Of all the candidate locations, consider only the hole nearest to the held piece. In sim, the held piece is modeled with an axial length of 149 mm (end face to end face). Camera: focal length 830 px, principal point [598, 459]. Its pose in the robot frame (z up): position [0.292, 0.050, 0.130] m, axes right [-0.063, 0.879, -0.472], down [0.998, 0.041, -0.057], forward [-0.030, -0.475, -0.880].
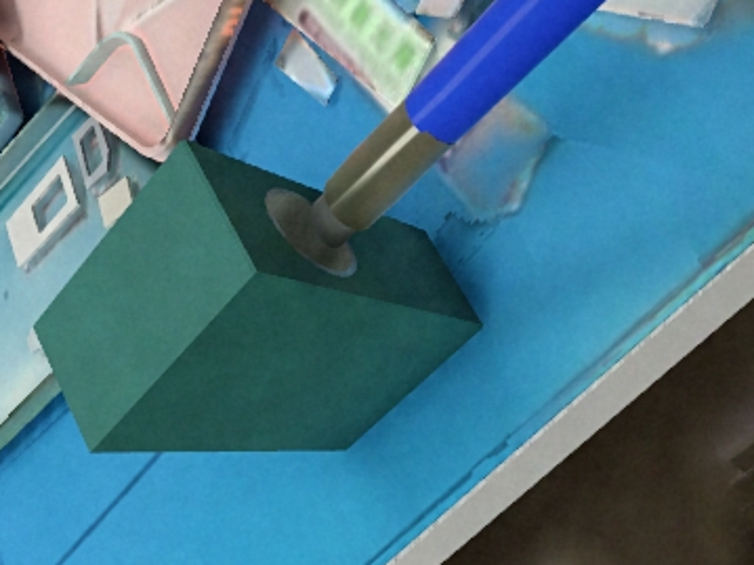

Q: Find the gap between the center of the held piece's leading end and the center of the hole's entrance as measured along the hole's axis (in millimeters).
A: 1.8 mm

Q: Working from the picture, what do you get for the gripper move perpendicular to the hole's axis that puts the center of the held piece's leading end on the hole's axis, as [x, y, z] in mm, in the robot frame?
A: [0.7, 0.5, 2.1]

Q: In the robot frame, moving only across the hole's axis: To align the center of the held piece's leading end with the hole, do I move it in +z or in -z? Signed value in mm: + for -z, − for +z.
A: -2.1

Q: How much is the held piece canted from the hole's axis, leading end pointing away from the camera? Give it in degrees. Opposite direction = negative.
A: 18

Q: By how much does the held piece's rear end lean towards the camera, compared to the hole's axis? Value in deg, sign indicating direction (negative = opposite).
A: 18

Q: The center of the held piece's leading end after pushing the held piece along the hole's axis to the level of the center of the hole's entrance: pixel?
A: [321, 232]

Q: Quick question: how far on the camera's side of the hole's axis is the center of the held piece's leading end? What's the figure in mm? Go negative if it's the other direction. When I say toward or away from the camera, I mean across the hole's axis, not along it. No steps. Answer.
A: -2.1

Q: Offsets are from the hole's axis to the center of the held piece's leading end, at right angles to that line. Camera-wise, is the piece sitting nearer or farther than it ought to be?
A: farther

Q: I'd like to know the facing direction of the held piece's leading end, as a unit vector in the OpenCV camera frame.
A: [-0.72, 0.36, 0.59]

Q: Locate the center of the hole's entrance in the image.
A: [312, 232]

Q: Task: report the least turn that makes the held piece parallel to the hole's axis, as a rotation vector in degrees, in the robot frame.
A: [-10, -7, 13]

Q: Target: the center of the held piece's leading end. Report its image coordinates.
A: [328, 224]

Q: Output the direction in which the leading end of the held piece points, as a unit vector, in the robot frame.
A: [0.39, -0.90, -0.20]

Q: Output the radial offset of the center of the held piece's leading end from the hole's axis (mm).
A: 2.2 mm
